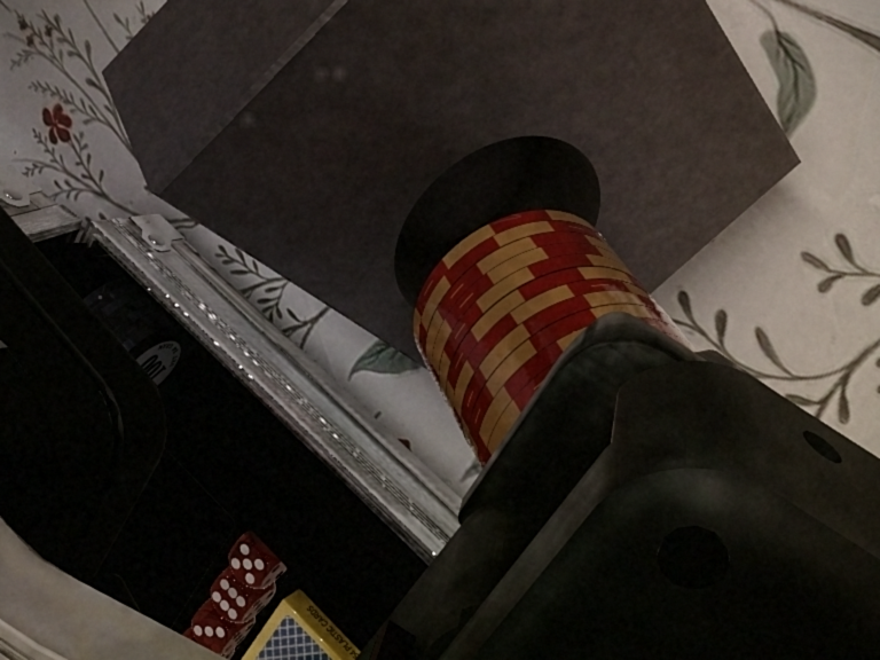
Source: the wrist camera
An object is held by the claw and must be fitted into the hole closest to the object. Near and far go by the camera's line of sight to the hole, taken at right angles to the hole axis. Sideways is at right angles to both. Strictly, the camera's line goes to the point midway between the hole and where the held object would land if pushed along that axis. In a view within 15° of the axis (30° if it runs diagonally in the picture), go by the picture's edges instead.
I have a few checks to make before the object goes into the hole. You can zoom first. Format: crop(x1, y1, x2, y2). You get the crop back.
crop(350, 0, 800, 450)
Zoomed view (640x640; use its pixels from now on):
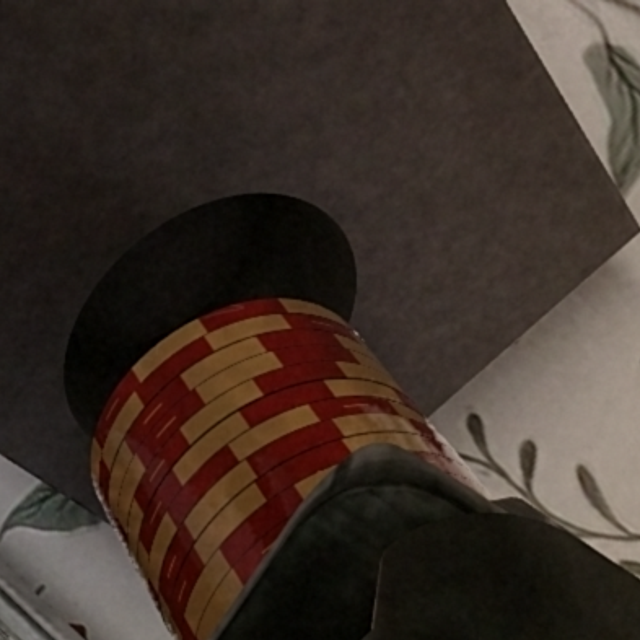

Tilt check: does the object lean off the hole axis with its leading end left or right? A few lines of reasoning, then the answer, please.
Leading end at (233, 427)
10 mm back along its center line: (266, 475)
If it were straight, that would be at (270, 476)
The difference has a component of 2.1 px left
At about 8.01 px/mm, that's 2.1 / 8.01 = 0.3 mm
Its tail end leans asin(0.3 / 10) = 2° that way, so its leading end points right
=> right

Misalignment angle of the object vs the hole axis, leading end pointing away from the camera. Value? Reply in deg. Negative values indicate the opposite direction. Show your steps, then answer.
Leading end at (233, 427)
10 mm back along its center line: (266, 475)
If it were straight, that would be at (270, 476)
The difference has a component of 3.2 px toward the camera
At about 4.88 px/mm, that's 3.2 / 4.88 = 0.7 mm
Its tail end leans asin(0.7 / 10) = 4° that way, so its leading end points away from the camera
=> 4

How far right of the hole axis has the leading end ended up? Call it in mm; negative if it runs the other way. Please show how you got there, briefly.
Leading end at (233, 427), hole at (214, 335)
Gap along the axis ≈ 17.1 mm
Pushed straight in, it lands at (177, 350)
Its miss has a component of 38.3 px left
Scale that way ≈ 7.29 px/mm
Offset = 38.3 / 7.29 = 5.3 mm
=> -5.3

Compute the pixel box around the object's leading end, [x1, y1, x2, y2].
[90, 298, 370, 542]

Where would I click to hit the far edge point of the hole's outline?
(274, 418)

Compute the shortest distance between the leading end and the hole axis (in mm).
5.7
